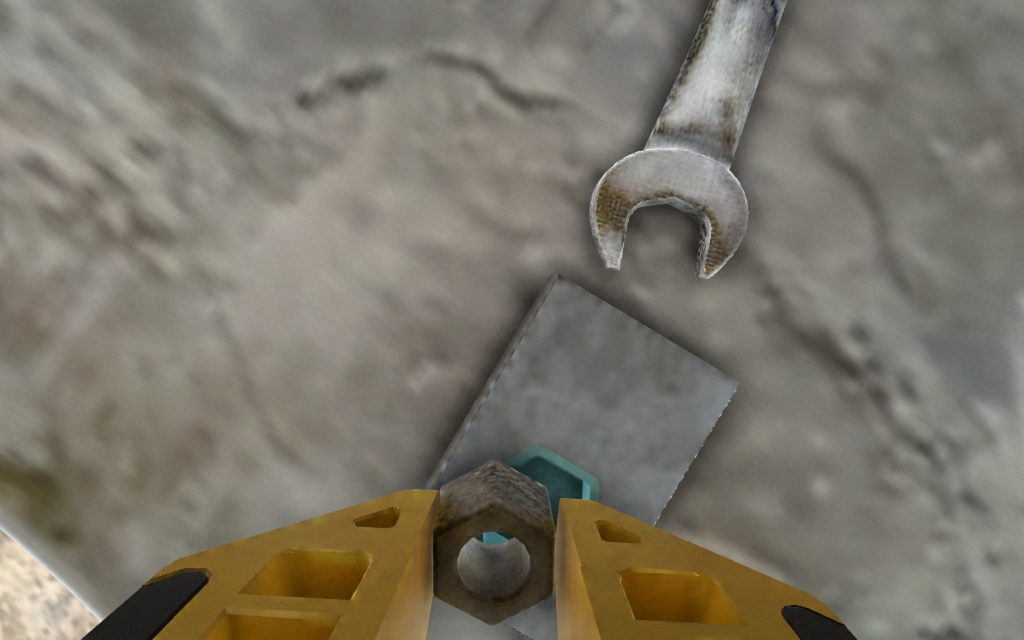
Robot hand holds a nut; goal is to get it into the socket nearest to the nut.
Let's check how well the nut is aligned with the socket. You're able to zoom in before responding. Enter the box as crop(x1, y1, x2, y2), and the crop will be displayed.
crop(340, 310, 630, 600)
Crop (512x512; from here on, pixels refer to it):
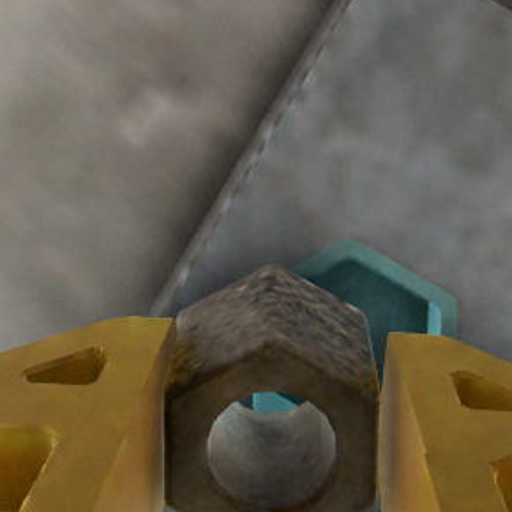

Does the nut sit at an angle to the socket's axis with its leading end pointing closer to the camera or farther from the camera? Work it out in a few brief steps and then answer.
Leading end at (271, 363)
10 mm back along its center line: (271, 424)
If it were straight, that would be at (271, 407)
The difference has a component of 17.5 px farther from the camera
At about 11.82 px/mm, that's 17.5 / 11.82 = 1.5 mm
Its rear end leans asin(1.5 / 10) = 9° that way, so its leading end points closer to the camera
=> closer

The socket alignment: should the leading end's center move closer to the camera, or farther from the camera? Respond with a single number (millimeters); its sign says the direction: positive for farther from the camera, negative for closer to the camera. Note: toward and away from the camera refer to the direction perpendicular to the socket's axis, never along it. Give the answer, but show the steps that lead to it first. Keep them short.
Leading end at (271, 363), socket at (347, 360)
Gap along the axis ≈ 7.0 mm
Pushed straight in, it lands at (271, 338)
Its miss has a component of 30.2 px closer to the camera
Scale that way ≈ 10.01 px/mm
Offset = 30.2 / 10.01 = 3.0 mm
=> 3.0
